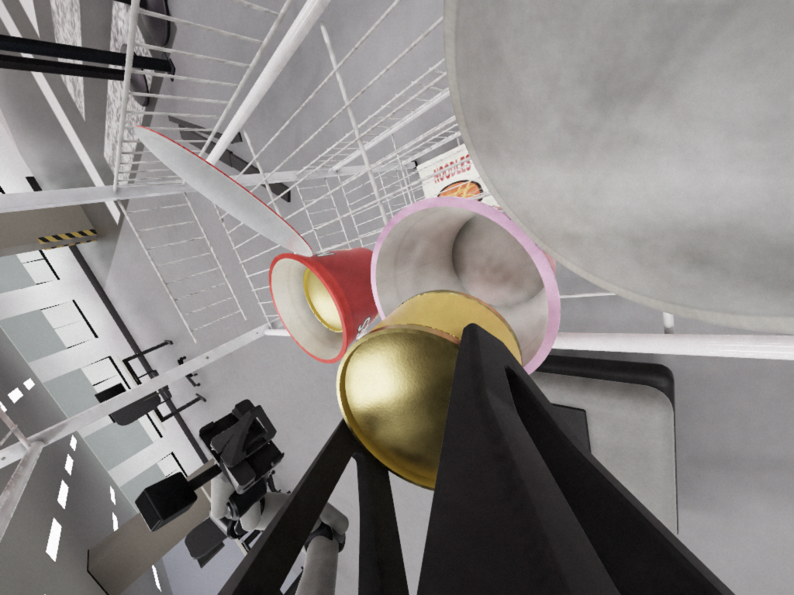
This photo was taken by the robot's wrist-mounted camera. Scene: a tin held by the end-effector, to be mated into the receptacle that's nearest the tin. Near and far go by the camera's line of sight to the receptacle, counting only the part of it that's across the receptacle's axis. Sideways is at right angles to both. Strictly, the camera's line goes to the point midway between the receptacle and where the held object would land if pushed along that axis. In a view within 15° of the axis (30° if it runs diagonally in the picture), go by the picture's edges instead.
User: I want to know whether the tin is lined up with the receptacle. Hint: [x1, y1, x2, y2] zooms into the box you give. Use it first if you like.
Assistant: [290, 100, 700, 510]
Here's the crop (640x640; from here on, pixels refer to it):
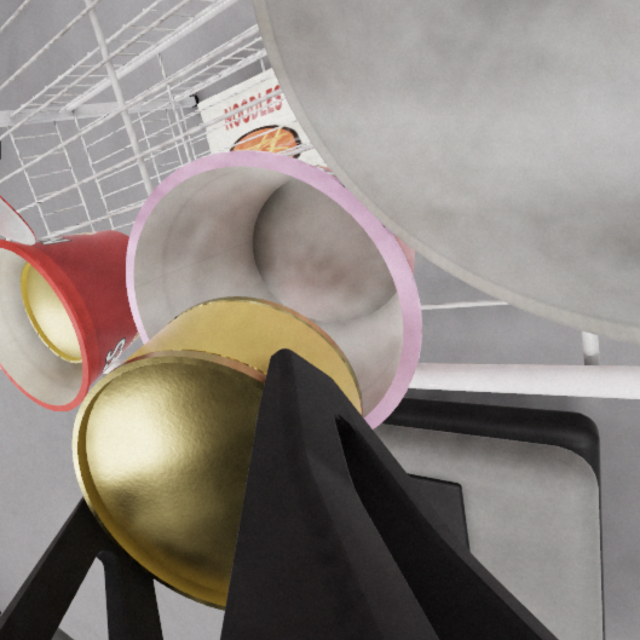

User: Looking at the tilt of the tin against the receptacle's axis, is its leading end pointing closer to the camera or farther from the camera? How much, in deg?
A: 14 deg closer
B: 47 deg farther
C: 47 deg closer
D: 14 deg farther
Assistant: D

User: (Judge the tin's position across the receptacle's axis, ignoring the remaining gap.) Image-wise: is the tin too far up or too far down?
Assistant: Too far down

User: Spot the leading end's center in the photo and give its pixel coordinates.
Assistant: [244, 399]

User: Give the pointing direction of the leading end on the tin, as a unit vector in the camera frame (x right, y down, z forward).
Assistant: [0.40, -0.31, 0.86]

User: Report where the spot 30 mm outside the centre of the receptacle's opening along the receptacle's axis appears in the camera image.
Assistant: [186, 362]

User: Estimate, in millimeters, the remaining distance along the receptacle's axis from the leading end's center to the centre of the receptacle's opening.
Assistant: 13.8 mm

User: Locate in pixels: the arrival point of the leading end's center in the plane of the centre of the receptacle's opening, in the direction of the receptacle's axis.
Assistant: [265, 376]
